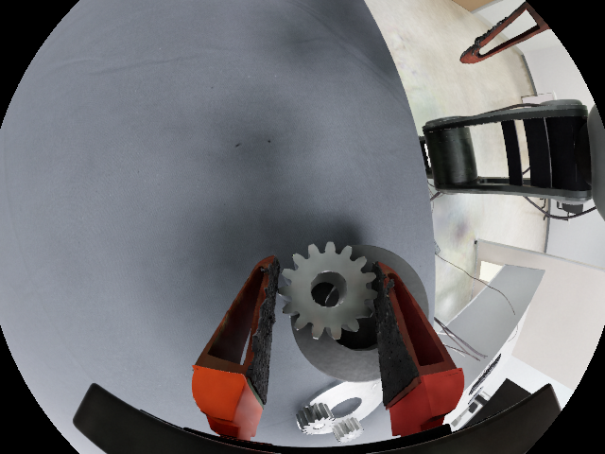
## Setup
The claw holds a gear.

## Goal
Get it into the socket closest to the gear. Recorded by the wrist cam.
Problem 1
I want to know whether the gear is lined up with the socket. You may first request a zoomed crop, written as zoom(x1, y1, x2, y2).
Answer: zoom(180, 120, 450, 390)
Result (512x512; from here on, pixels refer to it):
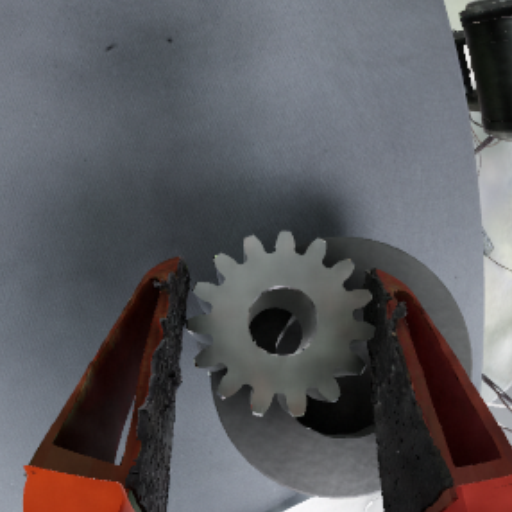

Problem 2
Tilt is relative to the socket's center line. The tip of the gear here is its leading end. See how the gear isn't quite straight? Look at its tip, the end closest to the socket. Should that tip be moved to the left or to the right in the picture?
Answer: Right

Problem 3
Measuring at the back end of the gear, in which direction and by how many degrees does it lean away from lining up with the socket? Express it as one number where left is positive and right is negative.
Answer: -3°

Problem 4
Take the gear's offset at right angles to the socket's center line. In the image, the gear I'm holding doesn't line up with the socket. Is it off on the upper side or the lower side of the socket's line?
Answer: upper

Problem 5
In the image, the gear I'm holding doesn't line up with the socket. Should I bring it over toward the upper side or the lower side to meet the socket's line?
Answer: lower

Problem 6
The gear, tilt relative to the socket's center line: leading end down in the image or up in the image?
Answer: Up

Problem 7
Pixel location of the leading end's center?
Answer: [274, 334]

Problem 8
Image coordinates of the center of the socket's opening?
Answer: [349, 363]

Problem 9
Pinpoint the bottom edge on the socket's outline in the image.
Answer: [352, 438]

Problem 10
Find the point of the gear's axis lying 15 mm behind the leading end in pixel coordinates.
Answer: [279, 327]

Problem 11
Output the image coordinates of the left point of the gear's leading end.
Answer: [197, 335]

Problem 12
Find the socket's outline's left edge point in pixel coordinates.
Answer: [272, 367]

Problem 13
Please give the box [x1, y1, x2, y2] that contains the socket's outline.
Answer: [272, 290, 419, 437]

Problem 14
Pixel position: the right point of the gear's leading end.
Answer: [349, 330]

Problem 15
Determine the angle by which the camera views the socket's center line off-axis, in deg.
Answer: 12°

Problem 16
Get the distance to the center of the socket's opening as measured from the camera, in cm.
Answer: 12.1 cm

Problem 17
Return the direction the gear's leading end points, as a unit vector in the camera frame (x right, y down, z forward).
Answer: [0.03, 0.42, 0.91]

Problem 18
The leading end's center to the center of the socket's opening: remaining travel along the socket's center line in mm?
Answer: Unclear from nearly end-on: probably 0 to 6 mm. A side view would help.

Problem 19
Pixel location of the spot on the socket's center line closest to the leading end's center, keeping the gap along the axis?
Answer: [352, 362]

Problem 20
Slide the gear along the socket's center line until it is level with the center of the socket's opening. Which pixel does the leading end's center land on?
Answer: [274, 336]
